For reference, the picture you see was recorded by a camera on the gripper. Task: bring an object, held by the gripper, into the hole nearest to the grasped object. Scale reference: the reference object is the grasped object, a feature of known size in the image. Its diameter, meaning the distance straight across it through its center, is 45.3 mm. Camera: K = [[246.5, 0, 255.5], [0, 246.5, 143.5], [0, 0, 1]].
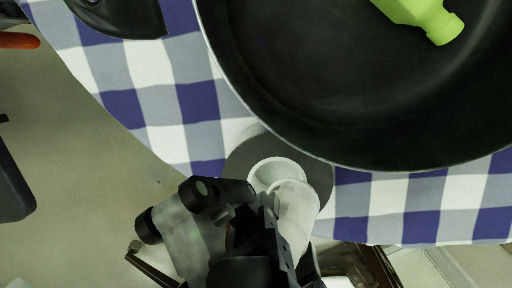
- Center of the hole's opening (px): (276, 184)
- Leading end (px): (292, 202)
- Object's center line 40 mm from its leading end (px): (282, 229)
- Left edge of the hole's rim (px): (251, 186)
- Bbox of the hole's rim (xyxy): [250, 160, 302, 206]
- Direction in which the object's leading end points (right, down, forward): [0.30, -0.27, 0.92]
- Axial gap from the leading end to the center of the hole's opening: 28.2 mm
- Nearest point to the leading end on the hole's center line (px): (277, 201)
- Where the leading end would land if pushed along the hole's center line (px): (289, 185)
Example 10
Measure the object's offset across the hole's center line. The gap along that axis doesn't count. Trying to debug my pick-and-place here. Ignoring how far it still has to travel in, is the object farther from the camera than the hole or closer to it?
Farther
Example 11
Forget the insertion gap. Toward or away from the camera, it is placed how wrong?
Too far away from the camera
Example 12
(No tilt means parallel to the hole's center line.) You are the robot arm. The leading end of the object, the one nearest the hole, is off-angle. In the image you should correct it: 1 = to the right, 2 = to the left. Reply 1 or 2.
2
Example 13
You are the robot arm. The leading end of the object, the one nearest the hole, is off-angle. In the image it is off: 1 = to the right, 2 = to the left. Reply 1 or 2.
1
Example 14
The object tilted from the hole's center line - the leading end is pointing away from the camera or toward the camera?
Away
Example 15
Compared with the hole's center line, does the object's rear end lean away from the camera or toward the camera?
Toward
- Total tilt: 15.2°
